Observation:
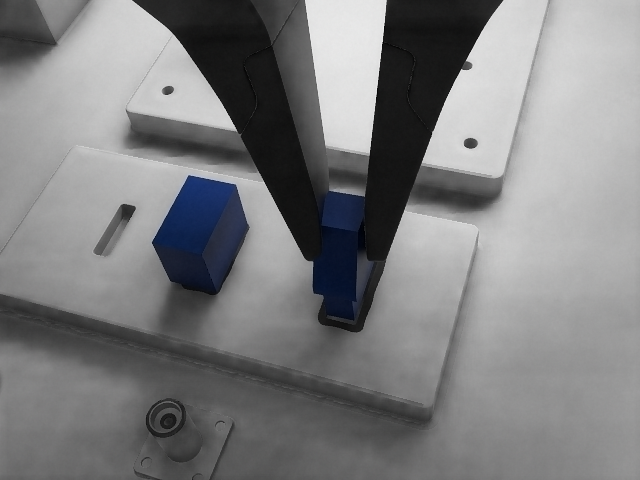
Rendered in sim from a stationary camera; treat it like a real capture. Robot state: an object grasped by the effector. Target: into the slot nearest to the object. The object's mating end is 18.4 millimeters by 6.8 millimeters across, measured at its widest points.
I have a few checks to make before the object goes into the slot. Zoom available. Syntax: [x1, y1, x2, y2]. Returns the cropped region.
[270, 180, 490, 400]
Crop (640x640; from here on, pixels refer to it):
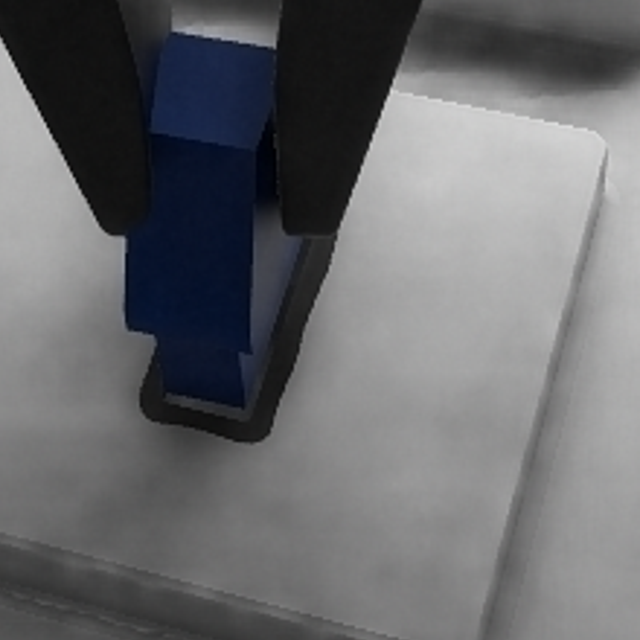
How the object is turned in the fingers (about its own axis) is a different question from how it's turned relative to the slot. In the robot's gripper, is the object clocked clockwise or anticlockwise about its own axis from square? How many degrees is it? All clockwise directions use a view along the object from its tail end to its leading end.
clockwise, 12°
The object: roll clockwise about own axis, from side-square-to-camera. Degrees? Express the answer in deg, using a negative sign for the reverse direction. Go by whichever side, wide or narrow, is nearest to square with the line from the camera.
21
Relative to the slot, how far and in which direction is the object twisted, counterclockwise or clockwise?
It's twisted 2° counterclockwise.
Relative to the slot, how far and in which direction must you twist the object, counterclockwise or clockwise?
Twist it 2° clockwise.
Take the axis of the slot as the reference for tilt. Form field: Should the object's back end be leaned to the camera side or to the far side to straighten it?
The back end should be leaned 4° to the camera side.
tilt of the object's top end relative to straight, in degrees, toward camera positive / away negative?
-4°
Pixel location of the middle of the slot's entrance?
(240, 311)
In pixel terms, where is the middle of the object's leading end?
(236, 308)
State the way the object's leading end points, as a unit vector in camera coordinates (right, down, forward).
[0.10, 0.64, 0.76]
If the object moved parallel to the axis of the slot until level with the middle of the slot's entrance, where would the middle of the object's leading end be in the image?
(237, 313)
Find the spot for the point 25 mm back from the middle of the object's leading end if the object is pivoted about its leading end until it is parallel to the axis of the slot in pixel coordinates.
(213, 122)
